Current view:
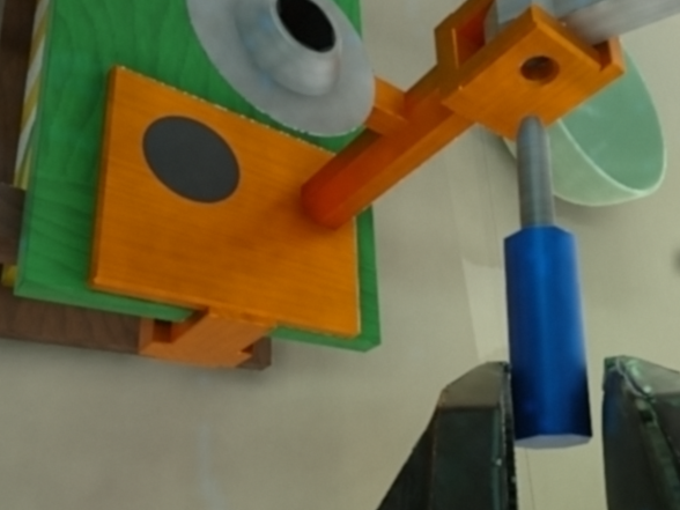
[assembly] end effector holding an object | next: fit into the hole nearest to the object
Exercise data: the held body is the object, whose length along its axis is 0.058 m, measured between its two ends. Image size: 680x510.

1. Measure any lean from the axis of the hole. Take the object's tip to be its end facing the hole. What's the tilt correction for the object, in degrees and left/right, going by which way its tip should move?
3° left

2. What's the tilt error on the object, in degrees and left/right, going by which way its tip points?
3° right

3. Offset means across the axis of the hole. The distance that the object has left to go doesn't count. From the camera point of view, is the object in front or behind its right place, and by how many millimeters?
In front, 2 mm

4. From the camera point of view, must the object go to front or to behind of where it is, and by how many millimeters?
To behind, 2 mm

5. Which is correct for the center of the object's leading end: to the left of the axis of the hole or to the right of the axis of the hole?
Left

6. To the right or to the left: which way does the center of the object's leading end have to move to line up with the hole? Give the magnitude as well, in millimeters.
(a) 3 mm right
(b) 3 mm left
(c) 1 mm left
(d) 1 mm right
a

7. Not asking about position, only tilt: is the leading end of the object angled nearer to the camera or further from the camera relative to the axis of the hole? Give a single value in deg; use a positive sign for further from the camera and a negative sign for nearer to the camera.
1
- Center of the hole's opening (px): [537, 71]
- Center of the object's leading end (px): [530, 120]
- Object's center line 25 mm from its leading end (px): [539, 245]
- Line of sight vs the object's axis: 53°
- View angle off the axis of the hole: 50°

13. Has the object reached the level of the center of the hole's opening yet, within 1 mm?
No
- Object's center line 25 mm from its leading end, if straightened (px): [547, 246]
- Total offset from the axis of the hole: 3 mm
